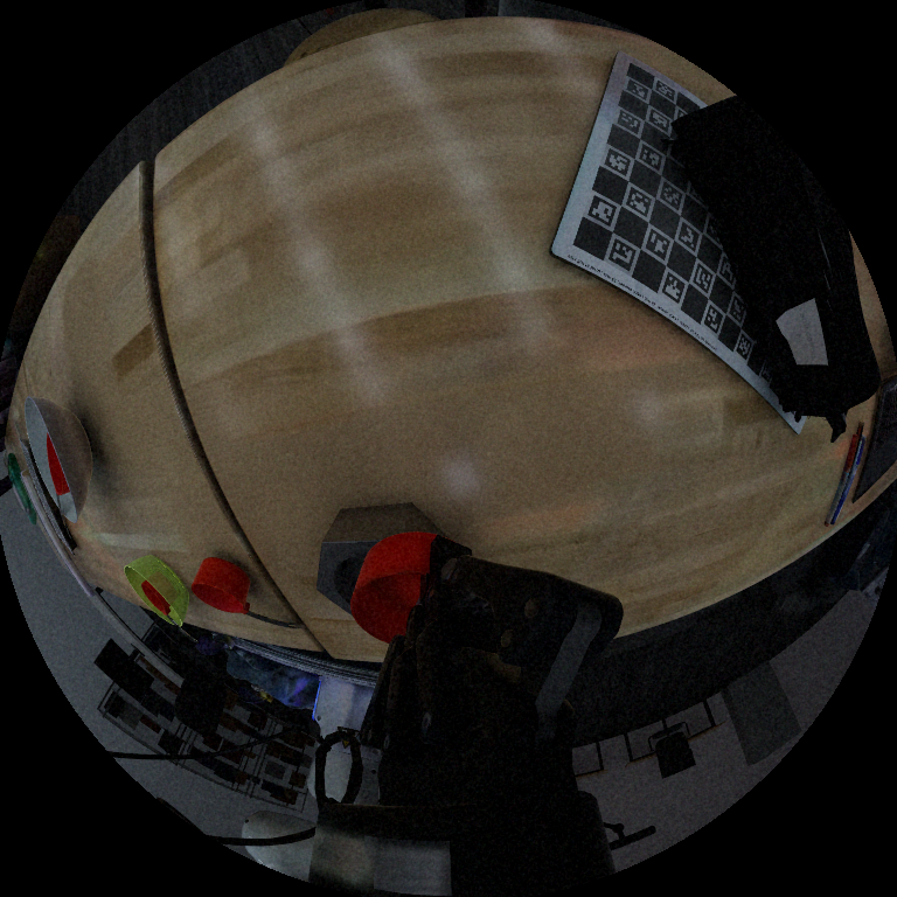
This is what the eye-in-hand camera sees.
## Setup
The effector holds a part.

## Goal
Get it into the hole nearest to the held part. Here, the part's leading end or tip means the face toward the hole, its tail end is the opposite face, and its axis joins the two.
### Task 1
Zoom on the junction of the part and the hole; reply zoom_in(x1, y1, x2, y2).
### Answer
zoom_in(290, 350, 610, 670)
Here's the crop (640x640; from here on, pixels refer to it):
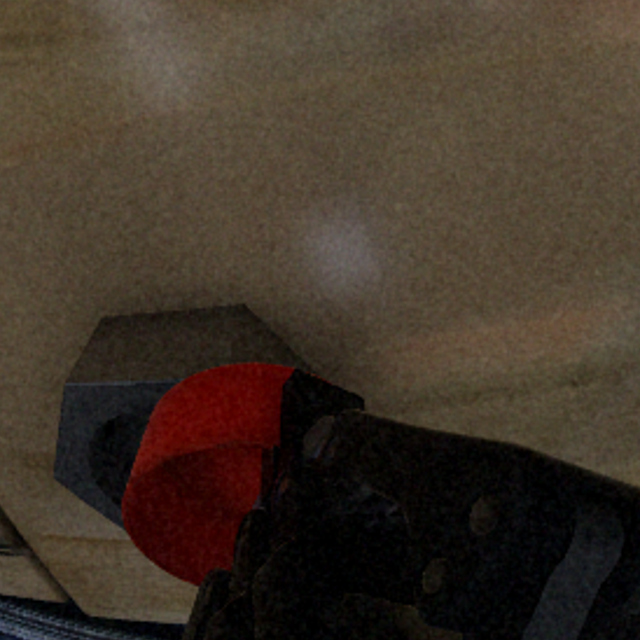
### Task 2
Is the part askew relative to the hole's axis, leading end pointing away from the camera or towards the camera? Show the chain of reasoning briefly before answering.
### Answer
If it were straight, the part would be seen about 48° from end-on
It's seen about 46° from end-on
Its tail end leans 48 - 46 = 2° towards the camera, so its leading end points away from the camera
So: away
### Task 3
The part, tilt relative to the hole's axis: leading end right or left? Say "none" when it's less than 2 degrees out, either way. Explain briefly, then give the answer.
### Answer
Leading end at (259, 444)
20 mm back along its center line: (256, 492)
If it were straight, that would be at (251, 493)
The difference has a component of 4.9 px right
At about 3.46 px/mm, that's 4.9 / 3.46 = 1.4 mm
Its tail end leans asin(1.4 / 20) = 4° that way, so its leading end points left
So: left
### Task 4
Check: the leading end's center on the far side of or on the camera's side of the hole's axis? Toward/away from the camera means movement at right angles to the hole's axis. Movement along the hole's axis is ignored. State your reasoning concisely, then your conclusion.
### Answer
Leading end at (259, 444), hole at (185, 482)
Gap along the axis ≈ 4.2 mm
Pushed straight in, it lands at (261, 435)
Its miss has a component of 63.4 px towards the camera
Scale that way ≈ 1.87 px/mm
Offset = 63.4 / 1.87 = 33.9 mm
So: camera's side
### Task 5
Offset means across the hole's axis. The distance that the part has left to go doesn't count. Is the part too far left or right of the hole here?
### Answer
right
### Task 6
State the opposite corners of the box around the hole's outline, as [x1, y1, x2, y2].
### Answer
[87, 409, 287, 540]
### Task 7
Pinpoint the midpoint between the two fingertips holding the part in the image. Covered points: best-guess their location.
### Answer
(314, 403)
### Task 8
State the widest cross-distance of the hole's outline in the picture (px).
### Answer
205
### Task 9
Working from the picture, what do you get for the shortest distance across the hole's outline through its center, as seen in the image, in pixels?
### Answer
121
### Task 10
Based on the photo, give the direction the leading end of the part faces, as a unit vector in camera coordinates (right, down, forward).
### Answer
[-0.02, -0.39, 0.92]
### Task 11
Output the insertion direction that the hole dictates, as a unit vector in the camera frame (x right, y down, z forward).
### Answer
[0.06, -0.41, 0.91]
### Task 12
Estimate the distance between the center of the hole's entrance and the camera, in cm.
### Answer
23.1 cm
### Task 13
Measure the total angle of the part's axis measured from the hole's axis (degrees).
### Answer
5
